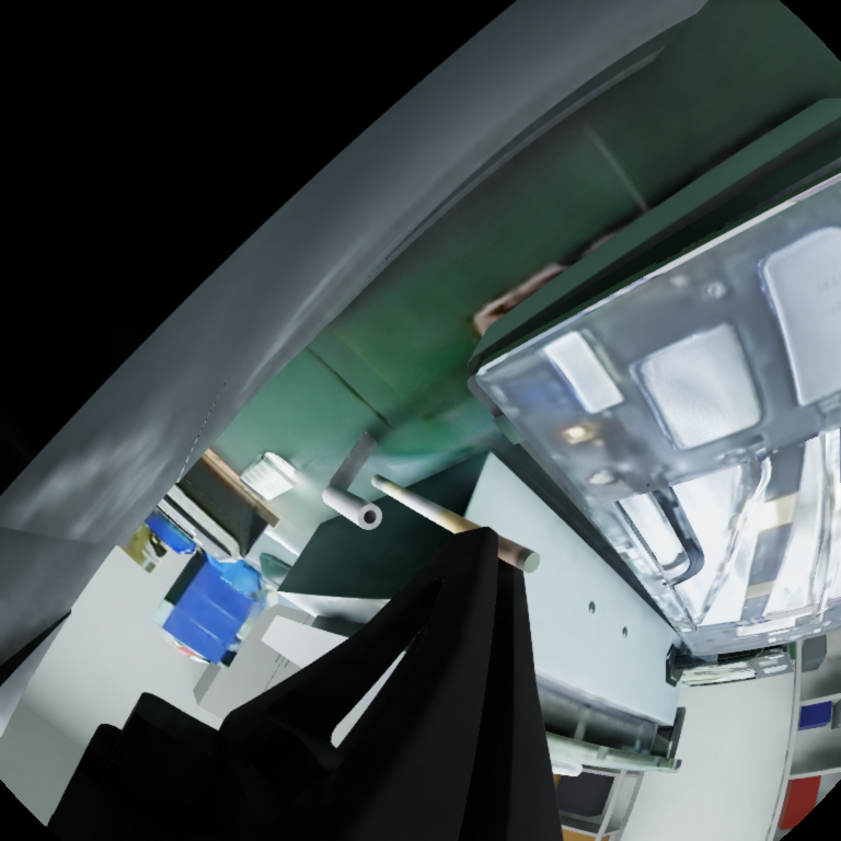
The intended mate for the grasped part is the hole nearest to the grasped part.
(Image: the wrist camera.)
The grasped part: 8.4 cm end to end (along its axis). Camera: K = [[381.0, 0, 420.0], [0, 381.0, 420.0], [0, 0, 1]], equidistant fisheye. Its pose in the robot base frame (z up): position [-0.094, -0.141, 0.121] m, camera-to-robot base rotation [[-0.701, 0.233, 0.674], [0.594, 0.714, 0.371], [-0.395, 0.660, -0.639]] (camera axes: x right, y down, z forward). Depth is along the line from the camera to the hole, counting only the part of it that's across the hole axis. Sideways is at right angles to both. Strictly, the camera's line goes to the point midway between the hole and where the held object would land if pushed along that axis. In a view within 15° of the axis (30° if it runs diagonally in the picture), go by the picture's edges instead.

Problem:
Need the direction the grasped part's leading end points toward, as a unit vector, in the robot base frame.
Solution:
[0.91, -0.01, -0.42]
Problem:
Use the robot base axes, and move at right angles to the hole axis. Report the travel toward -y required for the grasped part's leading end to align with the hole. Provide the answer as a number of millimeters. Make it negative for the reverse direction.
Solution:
-9.9
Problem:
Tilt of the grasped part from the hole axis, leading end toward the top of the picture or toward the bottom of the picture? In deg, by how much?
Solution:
4.5° up
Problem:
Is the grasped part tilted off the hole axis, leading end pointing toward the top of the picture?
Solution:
Yes
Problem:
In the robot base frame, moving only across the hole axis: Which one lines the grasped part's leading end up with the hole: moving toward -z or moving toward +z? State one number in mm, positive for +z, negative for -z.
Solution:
11.2
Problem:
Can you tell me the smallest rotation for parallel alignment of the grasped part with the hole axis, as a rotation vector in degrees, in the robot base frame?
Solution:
[0, -5, 1]
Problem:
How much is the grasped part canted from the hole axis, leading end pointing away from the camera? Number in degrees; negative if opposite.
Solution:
0.8
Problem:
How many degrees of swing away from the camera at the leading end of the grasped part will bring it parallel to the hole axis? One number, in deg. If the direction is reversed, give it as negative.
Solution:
-0.8
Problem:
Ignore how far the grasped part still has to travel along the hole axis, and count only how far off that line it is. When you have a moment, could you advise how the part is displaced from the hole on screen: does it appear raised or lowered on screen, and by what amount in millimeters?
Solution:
Raised, 14.4 mm
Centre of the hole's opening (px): [370, 517]
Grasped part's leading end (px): [376, 480]
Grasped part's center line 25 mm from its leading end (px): [405, 496]
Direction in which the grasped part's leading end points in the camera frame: [-0.48, -0.07, 0.88]
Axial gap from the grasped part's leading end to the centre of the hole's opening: 3.4 mm
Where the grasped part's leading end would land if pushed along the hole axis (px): [373, 479]
